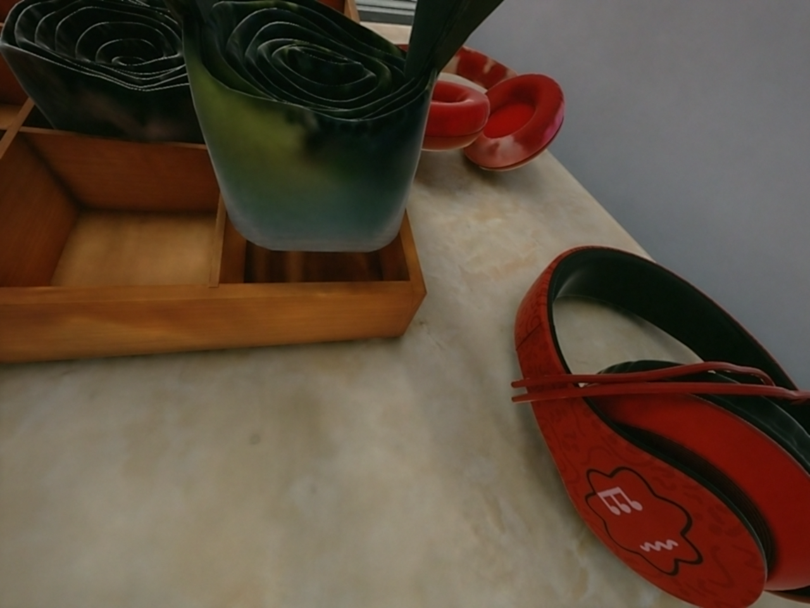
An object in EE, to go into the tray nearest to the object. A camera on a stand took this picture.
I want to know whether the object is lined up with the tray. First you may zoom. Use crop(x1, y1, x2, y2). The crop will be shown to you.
crop(90, 0, 530, 440)
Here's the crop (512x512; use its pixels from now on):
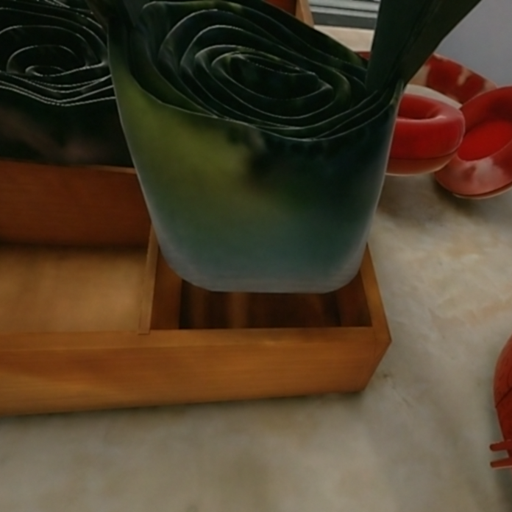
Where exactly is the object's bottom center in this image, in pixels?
[267, 221]
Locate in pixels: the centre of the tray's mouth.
[265, 248]
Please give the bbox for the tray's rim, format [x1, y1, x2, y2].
[148, 176, 373, 330]
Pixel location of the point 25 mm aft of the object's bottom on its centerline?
[268, 168]
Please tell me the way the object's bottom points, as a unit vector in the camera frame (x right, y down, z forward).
[-0.25, 0.50, 0.83]
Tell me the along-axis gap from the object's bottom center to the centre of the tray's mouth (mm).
4.4 mm
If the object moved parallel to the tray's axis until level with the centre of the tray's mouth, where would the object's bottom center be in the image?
[266, 229]
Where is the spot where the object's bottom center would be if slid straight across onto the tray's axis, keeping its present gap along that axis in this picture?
[265, 240]
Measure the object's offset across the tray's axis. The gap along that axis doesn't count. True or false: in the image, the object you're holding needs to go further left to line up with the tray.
True
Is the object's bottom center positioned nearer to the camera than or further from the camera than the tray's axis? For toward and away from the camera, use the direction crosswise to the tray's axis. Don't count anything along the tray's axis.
Further
